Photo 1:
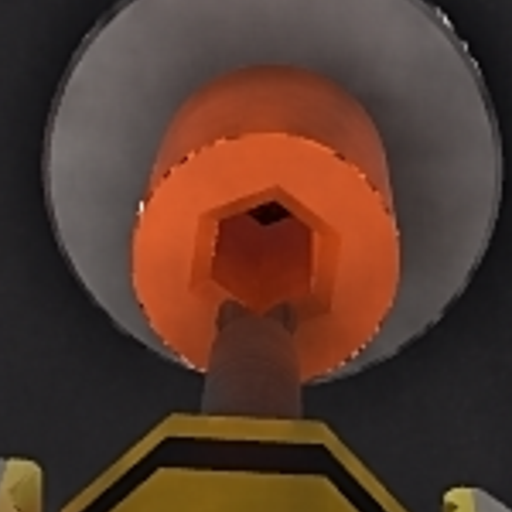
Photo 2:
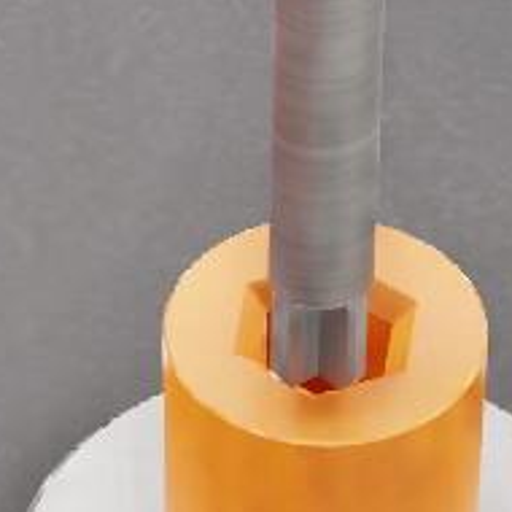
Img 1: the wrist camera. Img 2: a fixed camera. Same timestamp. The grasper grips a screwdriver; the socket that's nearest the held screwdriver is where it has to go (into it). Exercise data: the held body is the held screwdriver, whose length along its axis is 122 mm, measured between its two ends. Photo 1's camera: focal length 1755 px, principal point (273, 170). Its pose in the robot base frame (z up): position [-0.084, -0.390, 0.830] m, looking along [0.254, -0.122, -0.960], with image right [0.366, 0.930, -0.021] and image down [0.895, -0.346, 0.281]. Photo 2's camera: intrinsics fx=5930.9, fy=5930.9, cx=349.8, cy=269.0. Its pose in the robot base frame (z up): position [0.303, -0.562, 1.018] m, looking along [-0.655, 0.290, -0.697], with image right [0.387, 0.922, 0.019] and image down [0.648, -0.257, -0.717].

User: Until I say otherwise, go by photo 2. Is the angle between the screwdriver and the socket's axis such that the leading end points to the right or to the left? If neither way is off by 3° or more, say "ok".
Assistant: ok
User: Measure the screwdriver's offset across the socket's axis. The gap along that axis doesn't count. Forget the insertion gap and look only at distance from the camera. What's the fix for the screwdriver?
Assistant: Move it away from the camera.
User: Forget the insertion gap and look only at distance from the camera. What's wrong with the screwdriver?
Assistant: Too close to the camera.
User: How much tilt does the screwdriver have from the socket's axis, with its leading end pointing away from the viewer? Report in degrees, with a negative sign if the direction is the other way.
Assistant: -6
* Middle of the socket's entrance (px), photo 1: (265, 263)
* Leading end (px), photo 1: (256, 333)
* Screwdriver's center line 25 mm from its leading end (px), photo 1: (251, 406)
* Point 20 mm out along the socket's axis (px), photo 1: (259, 334)
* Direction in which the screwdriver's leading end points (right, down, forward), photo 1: [0.01, -0.17, 0.99]
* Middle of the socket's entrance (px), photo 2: (325, 327)
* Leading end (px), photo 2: (317, 367)
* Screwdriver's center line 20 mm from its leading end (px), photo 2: (323, 180)
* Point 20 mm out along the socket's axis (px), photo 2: (329, 158)
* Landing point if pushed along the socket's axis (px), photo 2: (317, 384)
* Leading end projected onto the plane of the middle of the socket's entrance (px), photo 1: (257, 325)
